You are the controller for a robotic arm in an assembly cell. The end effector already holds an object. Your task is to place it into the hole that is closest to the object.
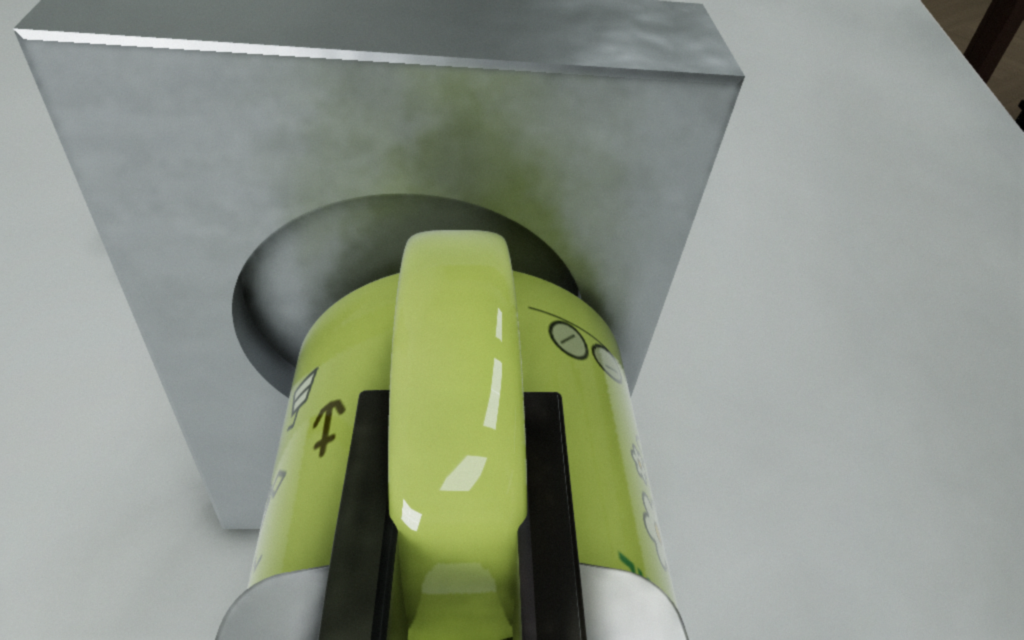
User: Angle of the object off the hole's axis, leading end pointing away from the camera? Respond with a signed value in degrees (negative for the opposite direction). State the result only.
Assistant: 0

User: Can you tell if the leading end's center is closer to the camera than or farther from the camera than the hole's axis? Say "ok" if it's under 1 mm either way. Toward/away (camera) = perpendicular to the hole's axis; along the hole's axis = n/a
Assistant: Farther

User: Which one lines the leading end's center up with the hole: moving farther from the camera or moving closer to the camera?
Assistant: Closer

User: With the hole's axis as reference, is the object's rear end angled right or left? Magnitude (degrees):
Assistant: 0 degrees

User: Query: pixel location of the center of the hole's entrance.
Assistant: (412, 334)

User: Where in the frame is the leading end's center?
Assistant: (462, 383)

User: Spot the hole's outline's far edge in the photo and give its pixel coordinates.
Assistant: (414, 433)

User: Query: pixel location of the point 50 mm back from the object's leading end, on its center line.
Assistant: (462, 567)

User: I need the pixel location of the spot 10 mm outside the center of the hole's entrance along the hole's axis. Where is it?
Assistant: (411, 365)

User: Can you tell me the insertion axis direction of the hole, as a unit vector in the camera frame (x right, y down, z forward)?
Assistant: [-0.06, -0.72, 0.69]

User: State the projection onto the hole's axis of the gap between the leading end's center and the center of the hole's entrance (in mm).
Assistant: 2.7 mm

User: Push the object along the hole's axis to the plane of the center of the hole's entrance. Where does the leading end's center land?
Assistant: (462, 375)

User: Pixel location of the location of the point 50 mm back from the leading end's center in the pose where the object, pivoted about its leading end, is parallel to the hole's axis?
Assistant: (464, 567)
